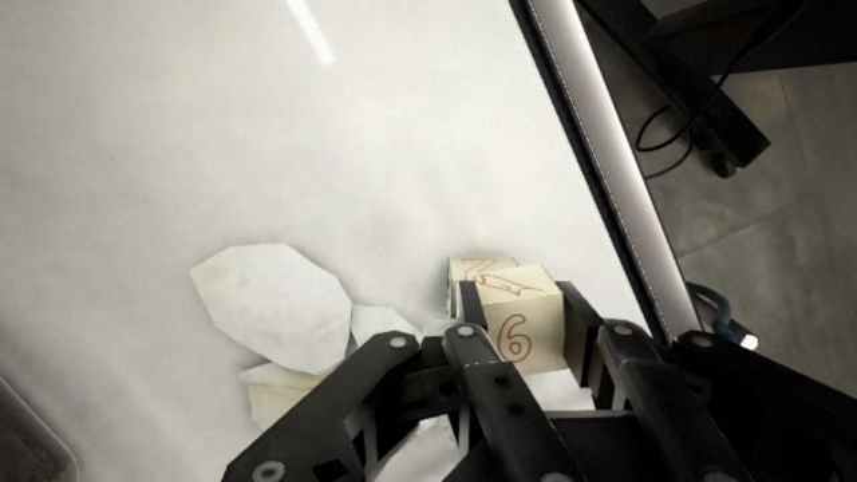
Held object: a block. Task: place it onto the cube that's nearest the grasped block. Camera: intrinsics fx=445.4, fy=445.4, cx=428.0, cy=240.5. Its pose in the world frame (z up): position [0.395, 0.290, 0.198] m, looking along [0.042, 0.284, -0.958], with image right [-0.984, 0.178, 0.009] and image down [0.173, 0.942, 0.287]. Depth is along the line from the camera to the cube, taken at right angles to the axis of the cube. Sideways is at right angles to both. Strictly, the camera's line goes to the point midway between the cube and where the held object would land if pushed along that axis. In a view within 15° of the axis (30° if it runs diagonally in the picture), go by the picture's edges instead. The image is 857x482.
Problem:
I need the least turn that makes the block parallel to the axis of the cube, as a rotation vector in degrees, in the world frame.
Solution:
[0, 0, 0]
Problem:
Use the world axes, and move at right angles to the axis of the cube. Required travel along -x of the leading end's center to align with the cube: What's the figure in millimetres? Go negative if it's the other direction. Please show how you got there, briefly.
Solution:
Move right ≈ -8.6 mm, along [-0.98, -0.18, 0.00]
Move farther from the camera ≈ 2.4 mm, along [-0.18, 0.98, 0.00]
x: -8.6 × -0.98 + 2.4 × -0.18 = 8.0 mm
Answer: -8.0
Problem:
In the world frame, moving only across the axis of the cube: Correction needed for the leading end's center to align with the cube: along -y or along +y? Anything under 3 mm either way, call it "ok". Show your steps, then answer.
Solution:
Move right ≈ -8.6 mm, along [-0.98, -0.18, 0.00]
Move farther from the camera ≈ 2.4 mm, along [-0.18, 0.98, 0.00]
y: -8.6 × -0.18 + 2.4 × 0.98 = 3.9 mm
Answer: +y
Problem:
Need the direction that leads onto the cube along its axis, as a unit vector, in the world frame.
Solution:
[0.00, 0.00, -1.00]
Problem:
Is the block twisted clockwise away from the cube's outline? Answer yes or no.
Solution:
No
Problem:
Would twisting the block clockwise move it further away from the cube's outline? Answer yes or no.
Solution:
No
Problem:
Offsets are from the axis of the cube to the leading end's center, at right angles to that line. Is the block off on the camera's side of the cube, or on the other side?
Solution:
the camera's side
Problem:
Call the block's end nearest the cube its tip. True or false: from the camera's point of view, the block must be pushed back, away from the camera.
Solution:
True
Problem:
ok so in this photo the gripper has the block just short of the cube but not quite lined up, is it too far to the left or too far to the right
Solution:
too far to the right
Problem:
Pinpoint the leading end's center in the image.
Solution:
(506, 302)
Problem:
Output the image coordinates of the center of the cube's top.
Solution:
(487, 312)
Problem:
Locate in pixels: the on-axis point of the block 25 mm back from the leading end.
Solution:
(519, 332)
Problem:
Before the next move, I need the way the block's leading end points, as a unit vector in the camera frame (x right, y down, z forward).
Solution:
[-0.01, -0.28, 0.96]
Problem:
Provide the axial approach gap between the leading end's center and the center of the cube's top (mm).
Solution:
1.7 mm
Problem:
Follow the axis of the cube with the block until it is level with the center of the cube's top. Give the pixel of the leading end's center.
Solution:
(505, 300)
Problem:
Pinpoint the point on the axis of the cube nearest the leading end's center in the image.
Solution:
(488, 314)
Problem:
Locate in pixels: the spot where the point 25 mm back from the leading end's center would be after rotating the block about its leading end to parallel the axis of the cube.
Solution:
(518, 332)
